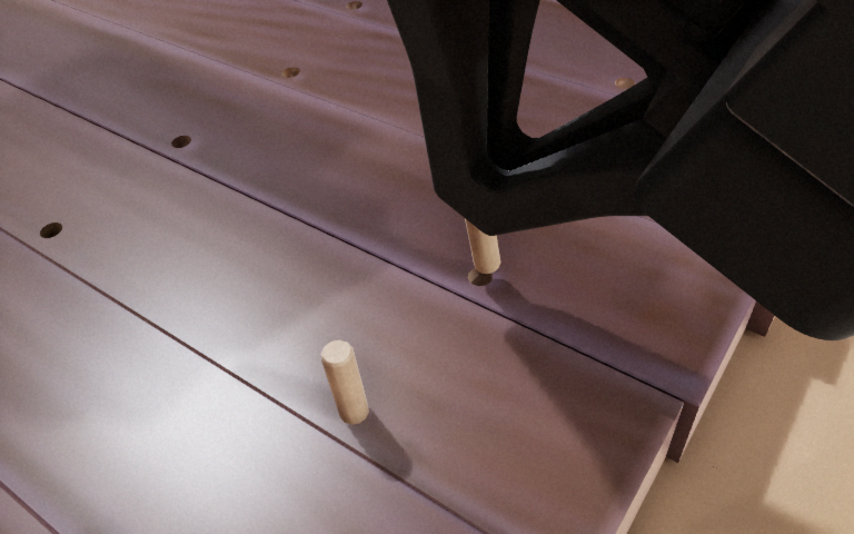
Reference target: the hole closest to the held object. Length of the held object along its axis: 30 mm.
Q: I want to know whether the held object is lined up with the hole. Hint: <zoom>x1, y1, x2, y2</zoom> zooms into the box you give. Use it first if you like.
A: <zoom>420, 200, 540, 320</zoom>
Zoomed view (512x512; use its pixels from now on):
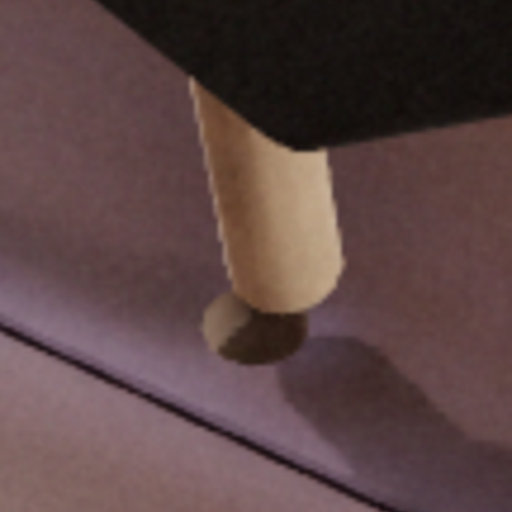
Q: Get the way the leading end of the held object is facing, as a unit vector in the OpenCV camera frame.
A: [0.18, 0.69, 0.70]
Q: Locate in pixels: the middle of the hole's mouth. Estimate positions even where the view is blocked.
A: (255, 324)
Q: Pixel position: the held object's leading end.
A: (287, 279)
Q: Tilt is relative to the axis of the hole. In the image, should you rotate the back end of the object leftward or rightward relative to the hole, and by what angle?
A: Rightward, 6°
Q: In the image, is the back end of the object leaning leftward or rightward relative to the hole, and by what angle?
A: Leftward, 6°
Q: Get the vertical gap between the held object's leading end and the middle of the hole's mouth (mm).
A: 4.2 mm
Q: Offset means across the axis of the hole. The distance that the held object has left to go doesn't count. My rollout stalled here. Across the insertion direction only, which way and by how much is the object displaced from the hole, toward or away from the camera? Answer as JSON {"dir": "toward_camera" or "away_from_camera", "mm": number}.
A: {"dir": "toward_camera", "mm": 0.7}
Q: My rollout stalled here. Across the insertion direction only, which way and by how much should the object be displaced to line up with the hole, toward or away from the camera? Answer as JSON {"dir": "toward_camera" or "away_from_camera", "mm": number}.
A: {"dir": "away_from_camera", "mm": 0.7}
